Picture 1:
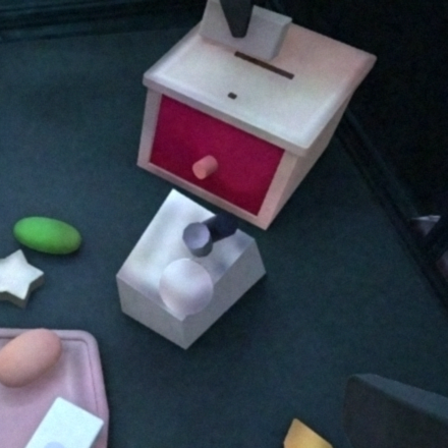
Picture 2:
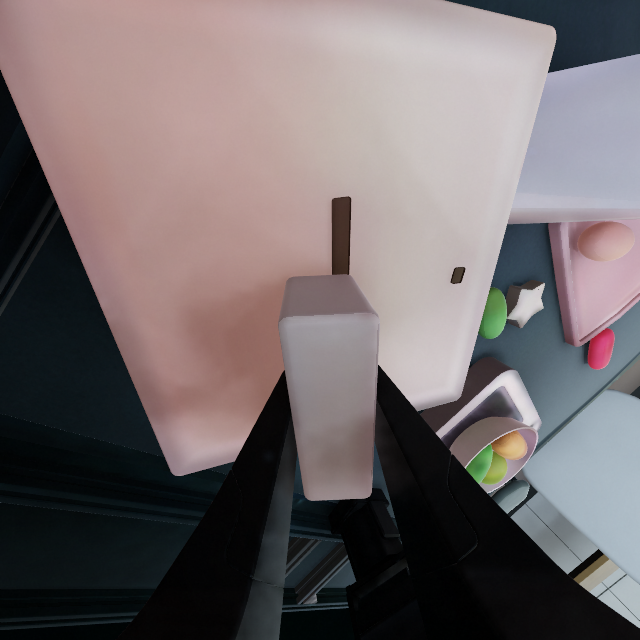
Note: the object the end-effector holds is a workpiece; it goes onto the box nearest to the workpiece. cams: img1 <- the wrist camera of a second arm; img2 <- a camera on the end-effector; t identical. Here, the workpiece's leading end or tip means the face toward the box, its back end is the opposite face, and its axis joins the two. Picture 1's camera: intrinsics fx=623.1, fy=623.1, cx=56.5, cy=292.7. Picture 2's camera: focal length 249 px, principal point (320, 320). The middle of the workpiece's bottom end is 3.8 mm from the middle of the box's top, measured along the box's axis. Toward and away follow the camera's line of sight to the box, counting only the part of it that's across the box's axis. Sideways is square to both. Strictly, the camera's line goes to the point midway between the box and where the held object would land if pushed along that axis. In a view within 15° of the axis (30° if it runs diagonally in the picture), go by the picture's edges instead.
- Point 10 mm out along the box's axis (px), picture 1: (265, 55)
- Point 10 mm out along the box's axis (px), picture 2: (353, 293)
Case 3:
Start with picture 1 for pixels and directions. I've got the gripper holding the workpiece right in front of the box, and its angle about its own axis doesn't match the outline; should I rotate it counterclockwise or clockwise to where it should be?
Rotate it 2° clockwise.
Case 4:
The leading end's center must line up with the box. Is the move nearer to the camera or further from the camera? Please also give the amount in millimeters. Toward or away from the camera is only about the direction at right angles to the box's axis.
16.8 mm nearer
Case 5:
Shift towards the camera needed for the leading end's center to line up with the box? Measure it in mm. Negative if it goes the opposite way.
16.8
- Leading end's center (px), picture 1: (237, 44)
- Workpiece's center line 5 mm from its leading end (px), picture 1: (239, 39)
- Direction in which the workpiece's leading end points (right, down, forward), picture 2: [-0.04, -0.44, 0.90]
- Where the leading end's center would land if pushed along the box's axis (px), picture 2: (322, 356)
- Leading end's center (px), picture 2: (325, 361)
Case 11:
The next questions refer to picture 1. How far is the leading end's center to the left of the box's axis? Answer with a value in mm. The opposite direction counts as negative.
25.6
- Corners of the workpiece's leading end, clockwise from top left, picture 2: (284, 276), (355, 271), (354, 422), (303, 426)
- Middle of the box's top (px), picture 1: (261, 65)
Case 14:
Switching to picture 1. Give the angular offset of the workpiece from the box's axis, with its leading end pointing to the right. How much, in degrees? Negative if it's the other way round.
-3
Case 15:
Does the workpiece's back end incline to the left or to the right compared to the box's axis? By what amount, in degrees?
3° right
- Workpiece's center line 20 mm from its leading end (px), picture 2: (328, 397)
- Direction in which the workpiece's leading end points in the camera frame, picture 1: [-0.14, 0.72, 0.68]
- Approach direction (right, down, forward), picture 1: [0.00, 0.55, 0.84]
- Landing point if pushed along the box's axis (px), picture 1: (236, 48)
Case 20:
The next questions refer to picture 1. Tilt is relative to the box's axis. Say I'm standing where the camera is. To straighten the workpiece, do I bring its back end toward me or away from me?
Toward
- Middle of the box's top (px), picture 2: (342, 285)
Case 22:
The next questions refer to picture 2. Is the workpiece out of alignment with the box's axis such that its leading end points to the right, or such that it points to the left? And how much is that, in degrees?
13° right
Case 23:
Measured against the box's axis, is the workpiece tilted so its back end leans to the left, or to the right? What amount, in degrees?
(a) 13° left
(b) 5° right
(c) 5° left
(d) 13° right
a
